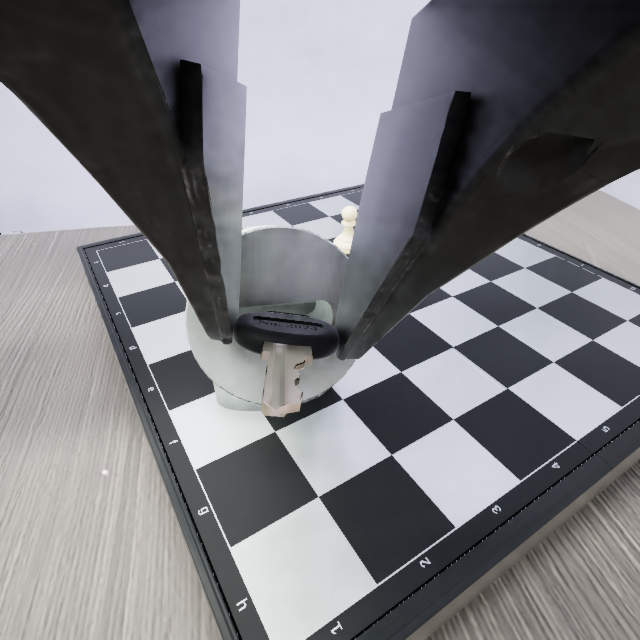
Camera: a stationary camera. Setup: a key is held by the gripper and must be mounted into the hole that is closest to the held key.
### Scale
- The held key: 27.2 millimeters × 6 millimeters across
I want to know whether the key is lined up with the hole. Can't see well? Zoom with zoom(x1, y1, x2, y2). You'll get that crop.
zoom(200, 190, 490, 480)
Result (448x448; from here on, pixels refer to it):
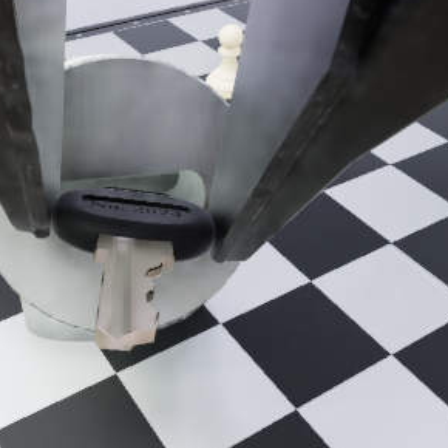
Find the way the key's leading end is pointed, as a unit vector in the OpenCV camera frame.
[-0.07, -0.20, 0.98]
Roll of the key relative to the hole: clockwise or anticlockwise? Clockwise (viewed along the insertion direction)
Clockwise
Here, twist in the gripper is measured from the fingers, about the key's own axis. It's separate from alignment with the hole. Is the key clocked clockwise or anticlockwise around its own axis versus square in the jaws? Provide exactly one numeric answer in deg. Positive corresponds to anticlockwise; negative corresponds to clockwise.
-1
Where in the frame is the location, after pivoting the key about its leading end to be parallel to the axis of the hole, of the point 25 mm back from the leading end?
(155, 240)
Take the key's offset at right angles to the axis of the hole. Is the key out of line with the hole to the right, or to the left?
right
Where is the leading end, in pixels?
(134, 204)
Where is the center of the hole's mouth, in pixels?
(125, 200)
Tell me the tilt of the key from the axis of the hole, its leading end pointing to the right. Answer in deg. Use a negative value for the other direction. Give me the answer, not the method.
7
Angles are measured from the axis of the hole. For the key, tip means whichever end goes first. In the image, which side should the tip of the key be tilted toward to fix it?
Left
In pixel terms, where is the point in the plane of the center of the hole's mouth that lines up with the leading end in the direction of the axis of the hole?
(133, 202)
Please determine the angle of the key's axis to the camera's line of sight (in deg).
12
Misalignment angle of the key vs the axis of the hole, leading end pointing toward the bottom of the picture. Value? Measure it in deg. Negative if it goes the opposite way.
1
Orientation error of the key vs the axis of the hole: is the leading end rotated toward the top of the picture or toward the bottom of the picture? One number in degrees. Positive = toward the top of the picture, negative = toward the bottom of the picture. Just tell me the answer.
-1
